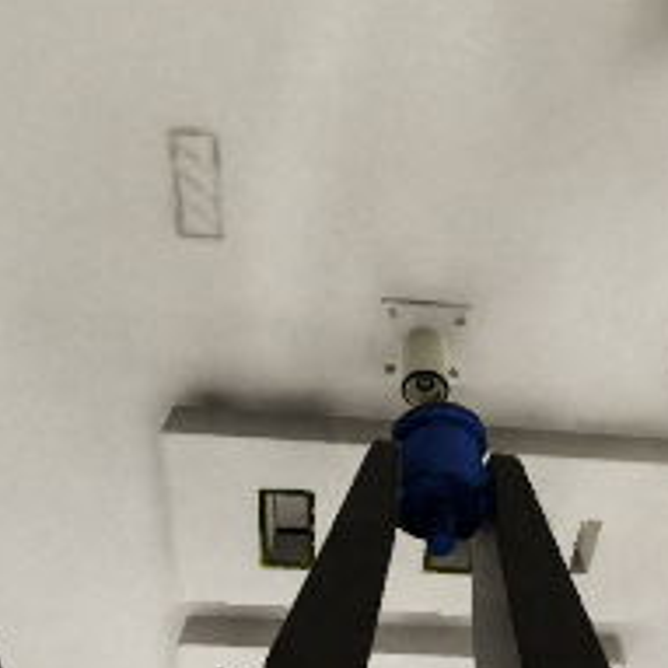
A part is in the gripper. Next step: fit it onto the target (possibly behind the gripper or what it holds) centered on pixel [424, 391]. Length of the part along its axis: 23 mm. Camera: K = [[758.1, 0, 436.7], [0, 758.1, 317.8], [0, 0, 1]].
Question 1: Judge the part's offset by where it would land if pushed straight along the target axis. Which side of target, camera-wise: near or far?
Near.
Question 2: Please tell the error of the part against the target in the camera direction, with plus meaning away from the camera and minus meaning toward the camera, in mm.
-3 mm
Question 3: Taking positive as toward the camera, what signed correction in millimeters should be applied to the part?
-3 mm
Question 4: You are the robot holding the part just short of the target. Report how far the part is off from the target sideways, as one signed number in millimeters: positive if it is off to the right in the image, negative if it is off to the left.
+2 mm
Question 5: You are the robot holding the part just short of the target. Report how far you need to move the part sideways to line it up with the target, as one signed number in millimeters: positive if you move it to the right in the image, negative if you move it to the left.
-2 mm
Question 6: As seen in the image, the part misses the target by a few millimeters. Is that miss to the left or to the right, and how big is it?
To the right, 2 mm
